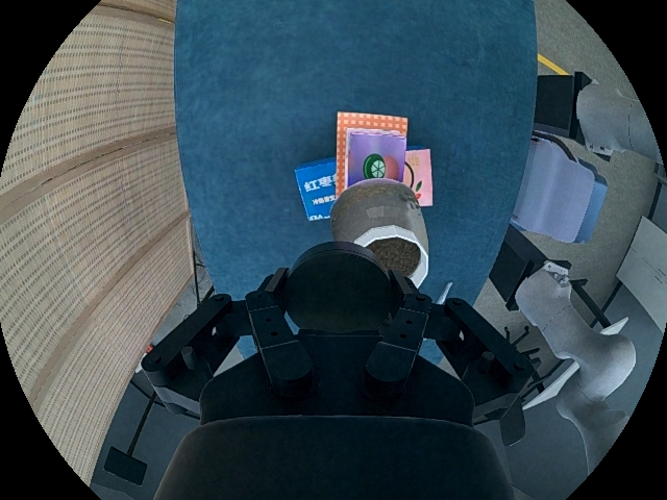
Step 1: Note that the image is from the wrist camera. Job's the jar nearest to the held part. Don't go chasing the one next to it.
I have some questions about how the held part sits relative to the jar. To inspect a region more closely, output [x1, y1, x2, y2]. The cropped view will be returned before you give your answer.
[180, 80, 510, 410]
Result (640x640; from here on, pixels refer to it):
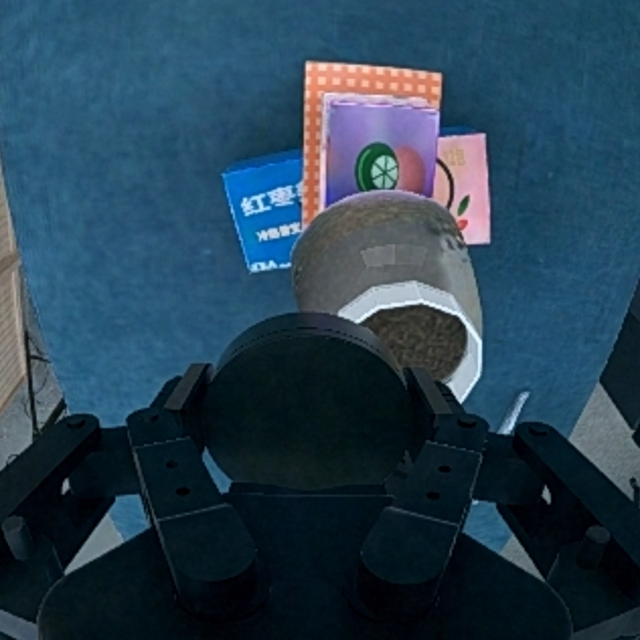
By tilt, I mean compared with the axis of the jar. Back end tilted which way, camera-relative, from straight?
Toward the camera.
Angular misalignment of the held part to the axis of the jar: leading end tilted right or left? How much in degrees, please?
2 degrees left
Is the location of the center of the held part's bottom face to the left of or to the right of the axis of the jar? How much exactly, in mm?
34.8 mm left
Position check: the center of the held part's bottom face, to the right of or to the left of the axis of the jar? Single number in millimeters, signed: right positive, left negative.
-34.8
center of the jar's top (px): [405, 371]
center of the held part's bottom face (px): [307, 402]
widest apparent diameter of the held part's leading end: 195 px
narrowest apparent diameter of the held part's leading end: 163 px
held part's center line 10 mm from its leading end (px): [307, 419]
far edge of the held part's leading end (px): [321, 474]
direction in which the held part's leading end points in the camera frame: [0.03, -0.40, 0.92]
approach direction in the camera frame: [0.03, -0.53, 0.85]
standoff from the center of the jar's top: 14.6 mm
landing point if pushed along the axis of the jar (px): [308, 375]
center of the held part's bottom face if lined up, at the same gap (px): [412, 397]
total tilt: 9 degrees
